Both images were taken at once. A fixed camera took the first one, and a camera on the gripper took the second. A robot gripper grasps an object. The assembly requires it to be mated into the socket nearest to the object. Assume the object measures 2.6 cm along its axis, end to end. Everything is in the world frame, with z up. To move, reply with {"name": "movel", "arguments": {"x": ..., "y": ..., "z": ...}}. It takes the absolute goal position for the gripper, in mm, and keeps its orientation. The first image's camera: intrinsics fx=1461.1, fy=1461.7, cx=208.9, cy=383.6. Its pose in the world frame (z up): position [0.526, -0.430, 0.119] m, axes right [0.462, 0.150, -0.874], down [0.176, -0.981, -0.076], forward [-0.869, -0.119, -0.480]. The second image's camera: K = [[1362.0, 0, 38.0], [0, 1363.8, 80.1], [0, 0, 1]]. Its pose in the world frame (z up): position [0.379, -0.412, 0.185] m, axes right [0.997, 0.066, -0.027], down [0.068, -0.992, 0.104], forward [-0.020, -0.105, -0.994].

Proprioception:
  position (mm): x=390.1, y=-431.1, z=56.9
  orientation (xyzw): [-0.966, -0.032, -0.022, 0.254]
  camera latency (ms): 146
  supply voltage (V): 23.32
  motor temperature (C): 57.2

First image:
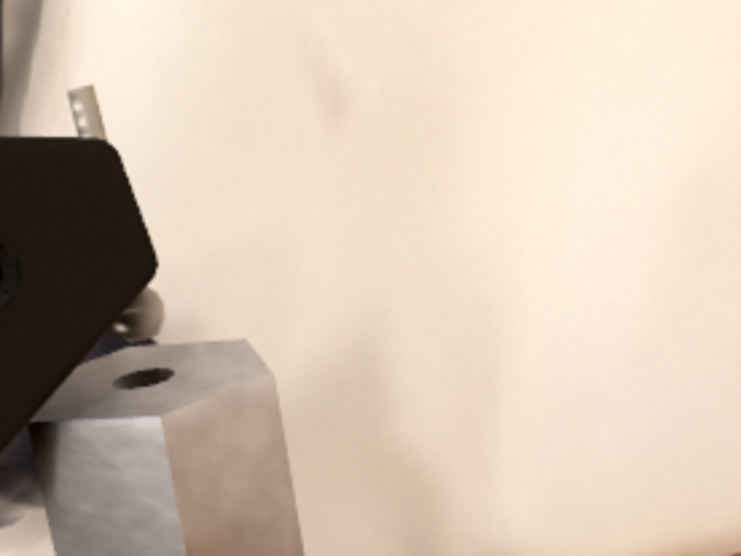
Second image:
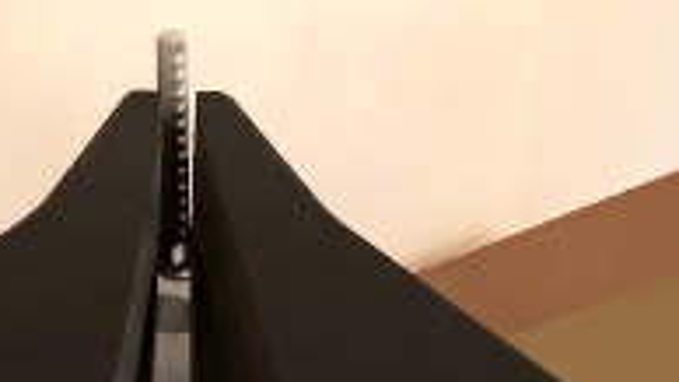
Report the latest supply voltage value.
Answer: 23.32 V
